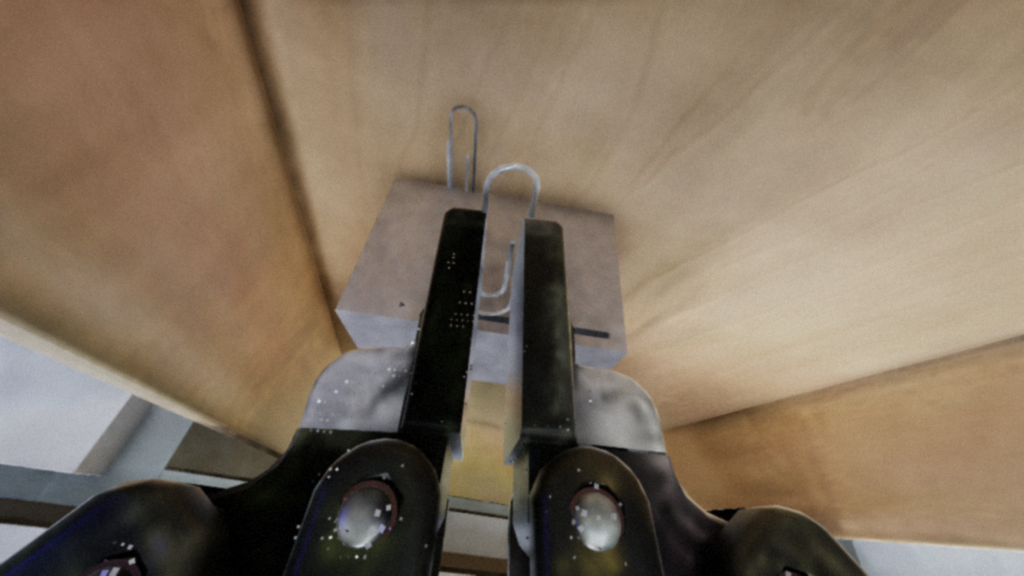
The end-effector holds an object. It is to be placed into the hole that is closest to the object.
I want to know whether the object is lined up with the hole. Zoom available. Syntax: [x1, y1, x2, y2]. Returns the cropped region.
[410, 220, 570, 380]
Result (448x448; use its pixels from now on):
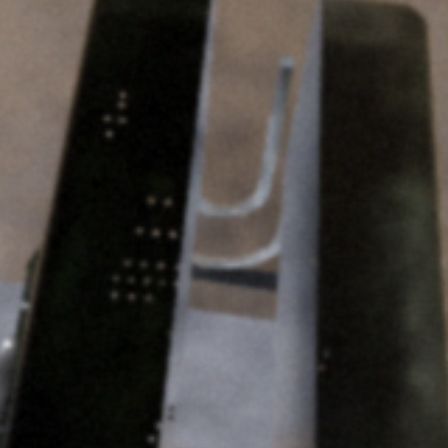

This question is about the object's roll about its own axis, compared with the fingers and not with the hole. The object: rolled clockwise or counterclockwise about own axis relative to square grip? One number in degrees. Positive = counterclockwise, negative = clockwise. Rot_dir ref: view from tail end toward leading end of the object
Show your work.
Across its leading end, its midline runs from (192, 267) to (260, 264)
Square in the fingers, that would run from (192, 263) to (261, 269)
So it's rolled about 8° counterclockwise
Answer: +8

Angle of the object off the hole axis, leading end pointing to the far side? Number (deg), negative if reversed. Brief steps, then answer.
If it were straight, the object would be seen about 29° from end-on
It's seen about 27° from end-on
Its tail end leans 29 - 27 = 2° to the near side, so its leading end points to the far side
Answer: +2

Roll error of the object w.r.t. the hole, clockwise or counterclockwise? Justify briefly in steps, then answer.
Across its leading end, its midline runs from (192, 267) to (260, 264)
Matched to the hole, that would run from (192, 261) to (260, 271)
So it's rolled about 12° counterclockwise
Answer: Counterclockwise

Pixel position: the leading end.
(226, 266)

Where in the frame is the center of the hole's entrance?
(244, 277)

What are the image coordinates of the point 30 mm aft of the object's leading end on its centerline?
(253, 70)

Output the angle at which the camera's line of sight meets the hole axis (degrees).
29 deg

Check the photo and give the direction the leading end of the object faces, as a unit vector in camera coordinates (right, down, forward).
[-0.11, 0.52, 0.85]

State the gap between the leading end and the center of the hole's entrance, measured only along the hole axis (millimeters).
8.1 mm

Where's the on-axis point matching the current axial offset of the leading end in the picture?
(252, 238)

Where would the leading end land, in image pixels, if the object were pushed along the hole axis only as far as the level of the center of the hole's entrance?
(220, 304)

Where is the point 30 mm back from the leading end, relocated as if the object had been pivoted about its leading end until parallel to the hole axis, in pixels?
(260, 58)
